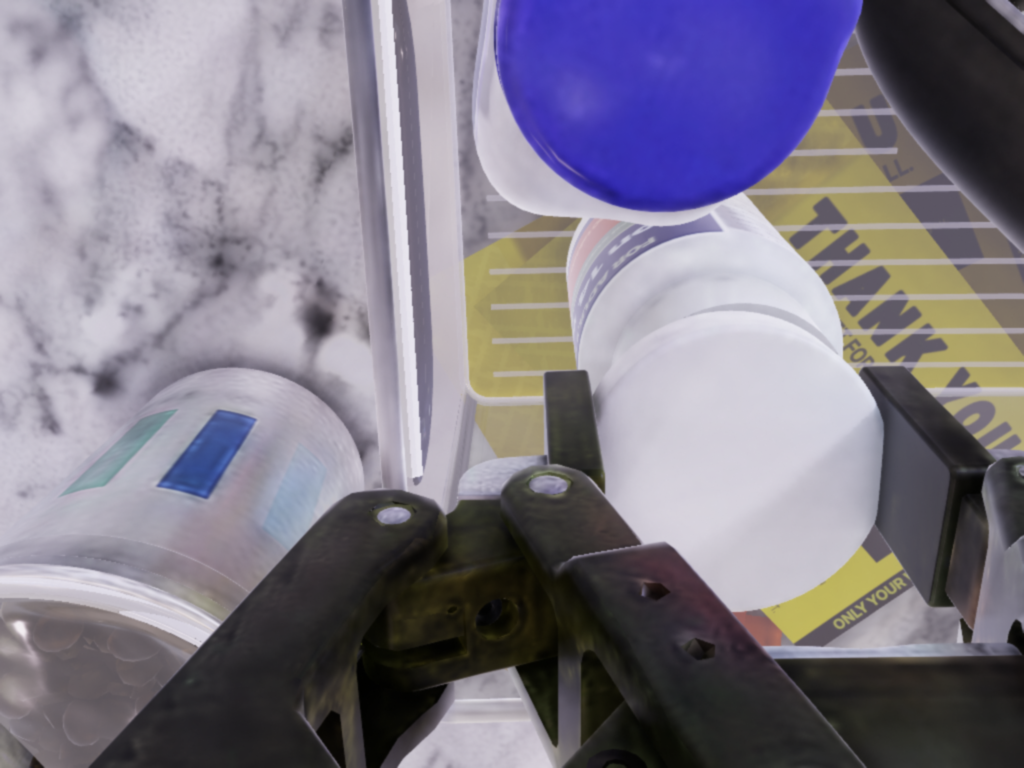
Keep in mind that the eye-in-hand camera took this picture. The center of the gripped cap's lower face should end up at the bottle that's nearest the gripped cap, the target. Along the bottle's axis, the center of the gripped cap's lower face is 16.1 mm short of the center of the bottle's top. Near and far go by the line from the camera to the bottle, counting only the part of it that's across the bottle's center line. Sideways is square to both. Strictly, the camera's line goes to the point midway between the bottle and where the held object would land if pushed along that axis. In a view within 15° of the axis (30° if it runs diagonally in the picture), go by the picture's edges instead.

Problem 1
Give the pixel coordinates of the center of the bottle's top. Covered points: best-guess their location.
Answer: [734, 413]

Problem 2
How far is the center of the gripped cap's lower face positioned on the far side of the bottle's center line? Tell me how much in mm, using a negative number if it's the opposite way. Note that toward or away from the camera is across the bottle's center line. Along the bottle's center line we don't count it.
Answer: -2.6

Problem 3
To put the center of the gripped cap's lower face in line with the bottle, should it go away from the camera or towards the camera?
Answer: away

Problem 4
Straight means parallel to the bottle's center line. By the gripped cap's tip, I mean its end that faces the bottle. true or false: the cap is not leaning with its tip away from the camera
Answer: false

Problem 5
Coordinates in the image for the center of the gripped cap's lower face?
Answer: [722, 452]

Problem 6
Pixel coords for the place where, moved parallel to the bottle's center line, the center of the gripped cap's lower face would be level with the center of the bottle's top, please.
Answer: [707, 409]

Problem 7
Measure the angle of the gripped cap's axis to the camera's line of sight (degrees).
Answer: 22.2°

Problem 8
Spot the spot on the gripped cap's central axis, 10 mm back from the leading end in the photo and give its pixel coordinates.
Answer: [734, 474]

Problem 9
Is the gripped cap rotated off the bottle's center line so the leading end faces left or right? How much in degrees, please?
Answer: left, 3.1°

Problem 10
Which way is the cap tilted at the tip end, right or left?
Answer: Left

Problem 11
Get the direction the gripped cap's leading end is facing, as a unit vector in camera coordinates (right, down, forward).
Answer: [0.02, -0.27, 0.96]

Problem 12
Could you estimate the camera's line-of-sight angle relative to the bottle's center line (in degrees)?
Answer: 27.4°

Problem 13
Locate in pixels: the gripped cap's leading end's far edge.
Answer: [772, 573]

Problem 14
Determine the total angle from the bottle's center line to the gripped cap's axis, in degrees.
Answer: 7.8°
